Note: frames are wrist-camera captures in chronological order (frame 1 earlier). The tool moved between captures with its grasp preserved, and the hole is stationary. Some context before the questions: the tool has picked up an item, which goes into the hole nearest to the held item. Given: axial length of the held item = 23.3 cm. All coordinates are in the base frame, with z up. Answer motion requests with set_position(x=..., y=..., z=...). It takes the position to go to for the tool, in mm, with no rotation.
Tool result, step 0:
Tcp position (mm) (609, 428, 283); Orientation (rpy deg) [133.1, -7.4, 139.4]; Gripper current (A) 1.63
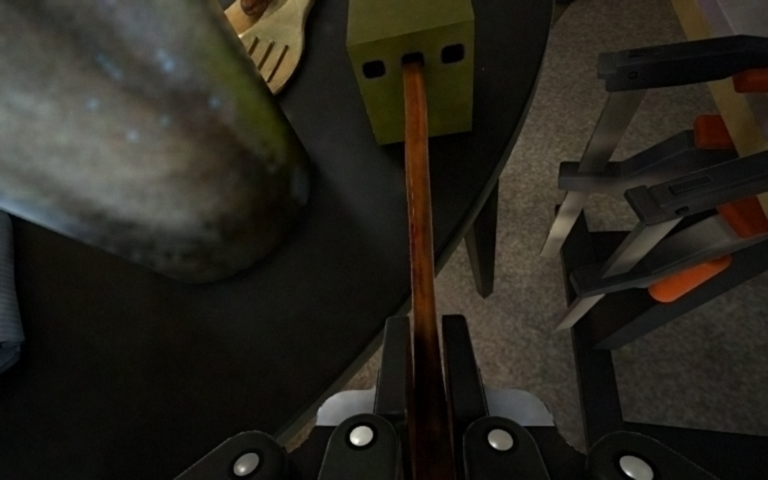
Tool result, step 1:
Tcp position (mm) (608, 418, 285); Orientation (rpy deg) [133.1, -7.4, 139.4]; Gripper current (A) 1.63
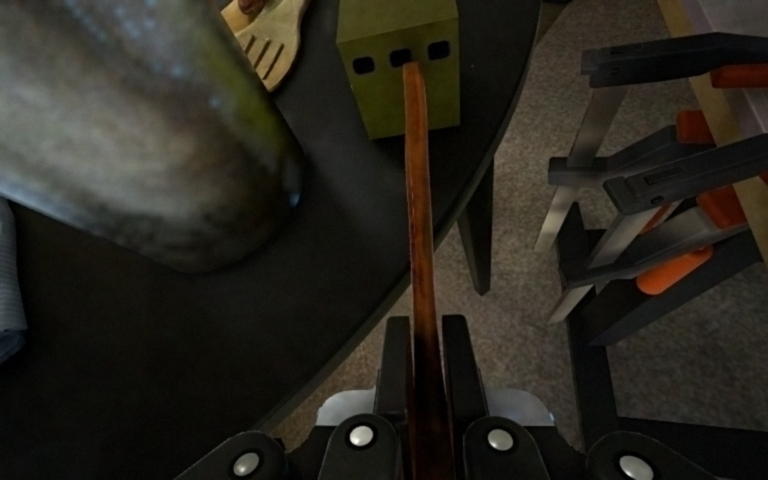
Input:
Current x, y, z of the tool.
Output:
(608, 418, 285)
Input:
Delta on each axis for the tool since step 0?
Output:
(-1, -10, 2)
